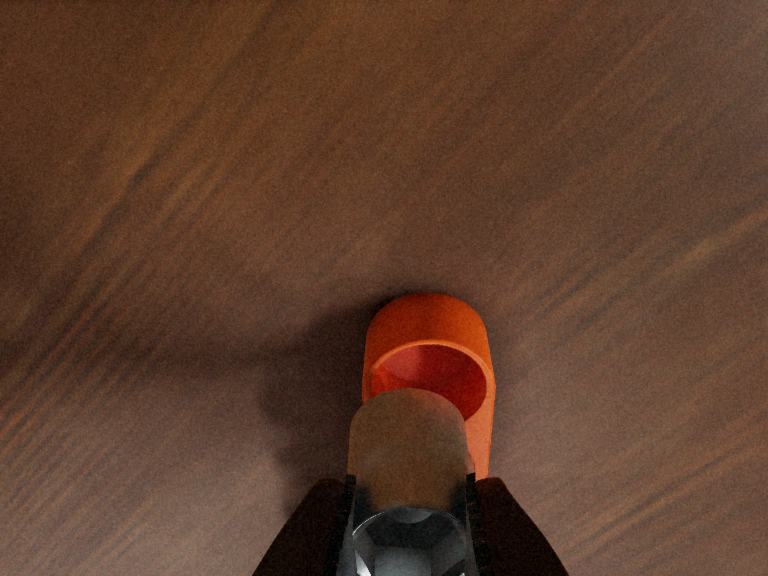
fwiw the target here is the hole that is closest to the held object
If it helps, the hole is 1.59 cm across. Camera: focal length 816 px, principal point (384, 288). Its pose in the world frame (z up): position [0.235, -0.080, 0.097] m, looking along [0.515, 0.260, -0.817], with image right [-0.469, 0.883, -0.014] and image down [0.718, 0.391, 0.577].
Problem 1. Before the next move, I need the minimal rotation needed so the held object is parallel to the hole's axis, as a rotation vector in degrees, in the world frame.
[-1, 3, 0]

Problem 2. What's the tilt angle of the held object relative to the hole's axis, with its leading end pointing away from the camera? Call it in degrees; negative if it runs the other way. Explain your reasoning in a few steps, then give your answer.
If it were straight, the held object would be seen about 45° from end-on
It's seen about 42° from end-on
Its tail end leans 45 - 42 = 3° closer to the camera, so its leading end points farther from the camera
So: 3

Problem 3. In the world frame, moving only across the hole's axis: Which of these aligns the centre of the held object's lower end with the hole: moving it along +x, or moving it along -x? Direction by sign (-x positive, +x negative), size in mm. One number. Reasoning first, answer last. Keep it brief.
Move right ≈ 3.0 mm, along [-0.51, 0.86, 0.00]
Move farther from the camera ≈ -3.0 mm, along [0.86, 0.51, 0.00]
x: 3.0 × -0.51 + -3.0 × 0.86 = -4.1 mm
So: 4.1

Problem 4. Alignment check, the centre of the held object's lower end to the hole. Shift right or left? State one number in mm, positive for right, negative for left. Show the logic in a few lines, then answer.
Leading end at (407, 430), hole at (428, 389)
Gap along the axis ≈ 4.9 mm
Pushed straight in, it lands at (407, 405)
Its miss has a component of 21.5 px left
Scale that way ≈ 7.1 px/mm
Offset = 21.5 / 7.1 = 3.0 mm
So: 3.0

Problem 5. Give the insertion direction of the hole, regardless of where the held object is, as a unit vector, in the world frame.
[0.00, 0.00, -1.00]

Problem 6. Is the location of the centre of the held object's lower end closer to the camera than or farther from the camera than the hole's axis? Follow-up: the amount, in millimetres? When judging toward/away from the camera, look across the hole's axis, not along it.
Farther, 3.0 mm

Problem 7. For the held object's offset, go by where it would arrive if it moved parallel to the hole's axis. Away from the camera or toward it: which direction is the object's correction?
Toward the camera.

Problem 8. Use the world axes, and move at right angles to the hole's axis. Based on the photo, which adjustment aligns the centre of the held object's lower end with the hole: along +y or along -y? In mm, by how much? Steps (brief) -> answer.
Move right ≈ 3.0 mm, along [-0.51, 0.86, 0.00]
Move farther from the camera ≈ -3.0 mm, along [0.86, 0.51, 0.00]
y: 3.0 × 0.86 + -3.0 × 0.51 = 1.0 mm
So: +y, 1.0 mm

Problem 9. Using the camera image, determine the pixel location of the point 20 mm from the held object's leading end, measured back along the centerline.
(411, 547)

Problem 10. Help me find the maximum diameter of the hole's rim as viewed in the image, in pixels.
114 px

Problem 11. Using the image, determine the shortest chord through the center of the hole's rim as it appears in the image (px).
84 px

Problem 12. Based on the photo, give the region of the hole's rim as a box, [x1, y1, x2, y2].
[371, 345, 485, 430]

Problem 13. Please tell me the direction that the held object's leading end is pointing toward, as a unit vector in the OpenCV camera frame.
[0.00, -0.54, 0.84]

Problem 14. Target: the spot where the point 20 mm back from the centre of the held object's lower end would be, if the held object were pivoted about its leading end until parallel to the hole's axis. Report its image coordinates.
(409, 553)
